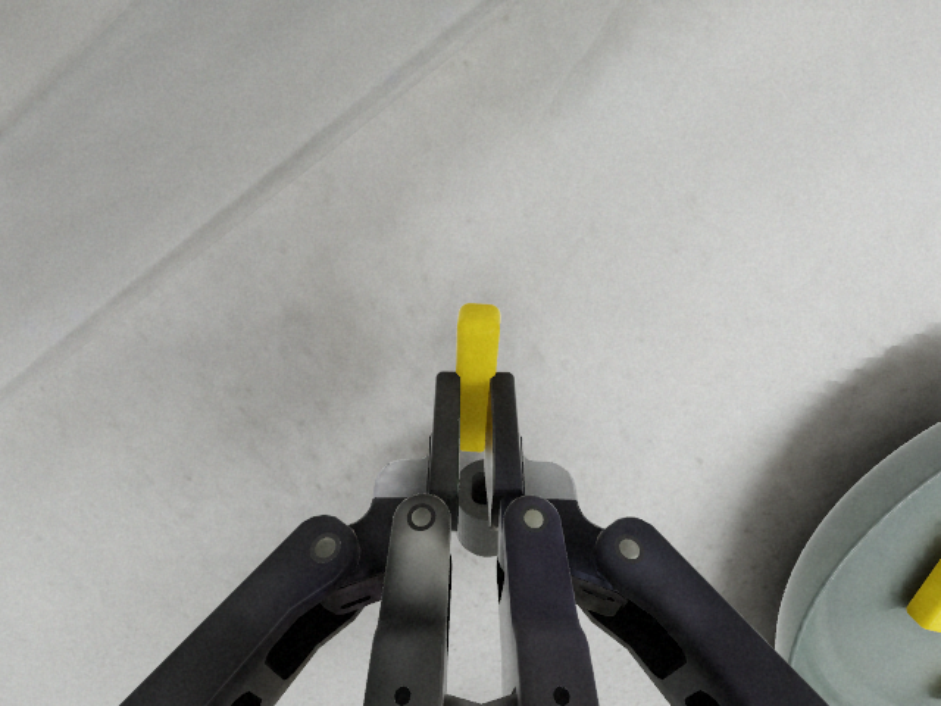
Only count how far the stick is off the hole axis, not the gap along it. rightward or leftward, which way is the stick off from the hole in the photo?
leftward
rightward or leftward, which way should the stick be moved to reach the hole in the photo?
rightward
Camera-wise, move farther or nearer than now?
Farther
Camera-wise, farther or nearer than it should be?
Nearer
